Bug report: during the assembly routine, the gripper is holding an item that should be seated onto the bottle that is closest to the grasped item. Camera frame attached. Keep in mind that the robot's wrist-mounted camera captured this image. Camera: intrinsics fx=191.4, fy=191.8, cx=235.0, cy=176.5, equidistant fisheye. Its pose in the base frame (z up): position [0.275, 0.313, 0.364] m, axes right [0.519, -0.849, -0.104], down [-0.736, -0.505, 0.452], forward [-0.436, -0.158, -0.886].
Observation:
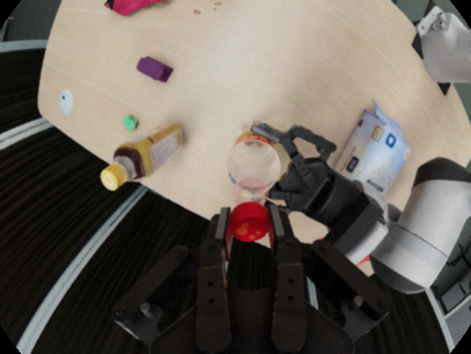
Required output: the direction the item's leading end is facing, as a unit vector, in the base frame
[0.01, 0.11, -0.99]
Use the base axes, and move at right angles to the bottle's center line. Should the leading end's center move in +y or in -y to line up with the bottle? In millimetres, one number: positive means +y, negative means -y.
3.2
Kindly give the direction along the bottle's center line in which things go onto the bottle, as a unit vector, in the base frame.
[0.00, 0.00, -1.00]
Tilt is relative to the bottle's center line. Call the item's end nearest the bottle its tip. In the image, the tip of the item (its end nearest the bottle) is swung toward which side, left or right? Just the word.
left
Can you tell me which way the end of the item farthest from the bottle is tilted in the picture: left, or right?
Right
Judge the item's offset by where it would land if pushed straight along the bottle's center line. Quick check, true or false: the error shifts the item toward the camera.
False
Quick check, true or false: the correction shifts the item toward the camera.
True
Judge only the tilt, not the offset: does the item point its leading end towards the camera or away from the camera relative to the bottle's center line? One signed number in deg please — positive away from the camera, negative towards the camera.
-4
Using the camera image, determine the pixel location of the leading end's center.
[249, 216]
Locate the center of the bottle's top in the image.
[249, 202]
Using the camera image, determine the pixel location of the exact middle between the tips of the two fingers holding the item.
[249, 220]
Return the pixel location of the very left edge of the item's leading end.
[230, 215]
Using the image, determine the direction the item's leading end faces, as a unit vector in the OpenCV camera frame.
[0.02, -0.51, 0.86]
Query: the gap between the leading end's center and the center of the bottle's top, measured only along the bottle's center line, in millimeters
10.8
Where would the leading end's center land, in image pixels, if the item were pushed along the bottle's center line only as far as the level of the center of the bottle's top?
[249, 208]
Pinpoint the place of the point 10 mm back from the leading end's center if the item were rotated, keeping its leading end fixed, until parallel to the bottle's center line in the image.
[248, 224]
